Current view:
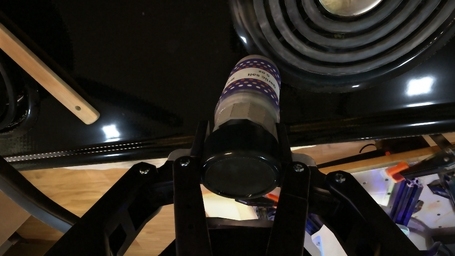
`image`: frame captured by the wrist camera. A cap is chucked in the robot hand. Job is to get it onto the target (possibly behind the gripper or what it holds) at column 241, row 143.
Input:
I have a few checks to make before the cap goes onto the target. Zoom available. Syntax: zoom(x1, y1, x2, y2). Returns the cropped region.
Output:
zoom(180, 80, 290, 190)
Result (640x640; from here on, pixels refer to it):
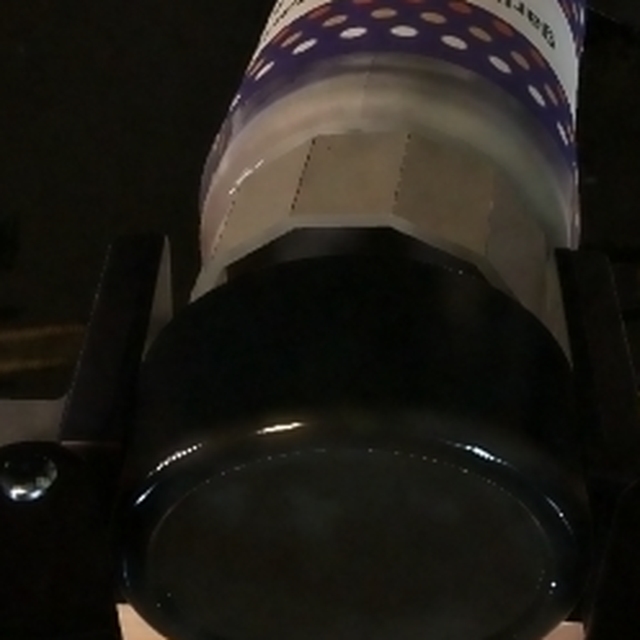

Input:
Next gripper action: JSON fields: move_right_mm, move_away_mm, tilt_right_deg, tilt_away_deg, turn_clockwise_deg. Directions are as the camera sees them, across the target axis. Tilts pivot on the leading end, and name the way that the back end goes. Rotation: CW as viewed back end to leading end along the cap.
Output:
{"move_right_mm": -0.7, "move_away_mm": -0.4, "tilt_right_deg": -7, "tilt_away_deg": -9, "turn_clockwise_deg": 0}
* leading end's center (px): x=358, y=404
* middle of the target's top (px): x=358, y=369
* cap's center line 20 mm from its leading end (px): x=351, y=567
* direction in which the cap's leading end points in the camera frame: [0.07, -0.70, 0.71]
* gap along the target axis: 0.0052 m
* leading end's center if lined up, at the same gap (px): x=352, y=400
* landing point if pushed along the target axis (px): x=364, y=373
